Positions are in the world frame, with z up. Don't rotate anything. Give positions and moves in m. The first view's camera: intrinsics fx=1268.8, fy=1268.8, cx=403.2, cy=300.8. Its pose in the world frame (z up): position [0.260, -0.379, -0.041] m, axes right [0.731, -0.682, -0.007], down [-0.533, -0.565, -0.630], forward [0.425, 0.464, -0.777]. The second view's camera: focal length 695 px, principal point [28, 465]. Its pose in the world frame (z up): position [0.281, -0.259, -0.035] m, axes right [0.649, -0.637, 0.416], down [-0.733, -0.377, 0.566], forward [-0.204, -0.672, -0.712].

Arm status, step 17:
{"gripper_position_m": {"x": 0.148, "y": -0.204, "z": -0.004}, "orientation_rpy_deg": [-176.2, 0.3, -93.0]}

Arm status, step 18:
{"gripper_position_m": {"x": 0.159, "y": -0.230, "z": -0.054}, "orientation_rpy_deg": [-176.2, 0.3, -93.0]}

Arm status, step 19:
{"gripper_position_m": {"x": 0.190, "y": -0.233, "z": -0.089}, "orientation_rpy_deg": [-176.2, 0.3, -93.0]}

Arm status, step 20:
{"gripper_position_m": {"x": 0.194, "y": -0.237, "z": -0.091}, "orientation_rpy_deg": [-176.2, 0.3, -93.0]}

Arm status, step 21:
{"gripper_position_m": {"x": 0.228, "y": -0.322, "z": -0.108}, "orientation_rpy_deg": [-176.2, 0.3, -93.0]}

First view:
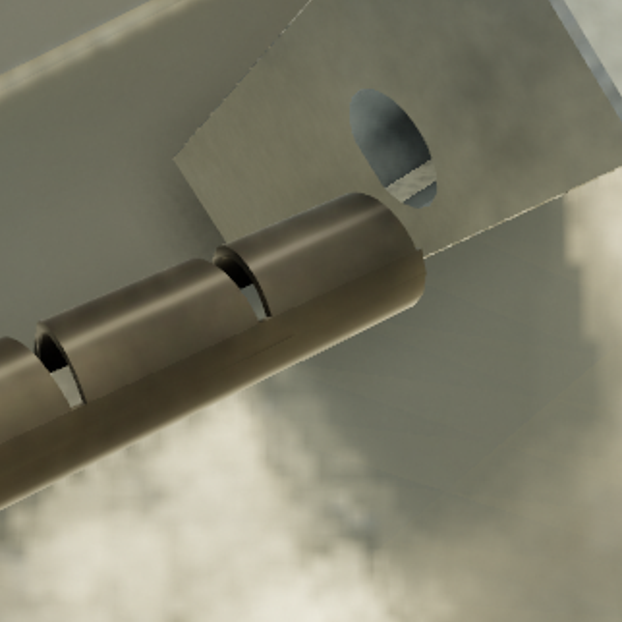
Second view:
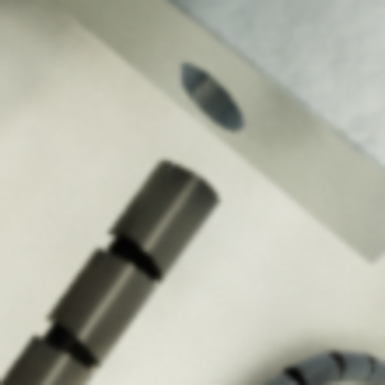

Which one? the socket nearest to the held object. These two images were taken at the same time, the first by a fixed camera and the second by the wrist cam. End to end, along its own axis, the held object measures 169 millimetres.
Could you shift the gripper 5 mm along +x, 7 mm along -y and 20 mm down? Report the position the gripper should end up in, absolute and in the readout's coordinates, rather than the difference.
{"x": 0.233, "y": -0.329, "z": -0.128}

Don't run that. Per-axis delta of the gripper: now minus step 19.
{"x": 0.038, "y": -0.089, "z": -0.019}
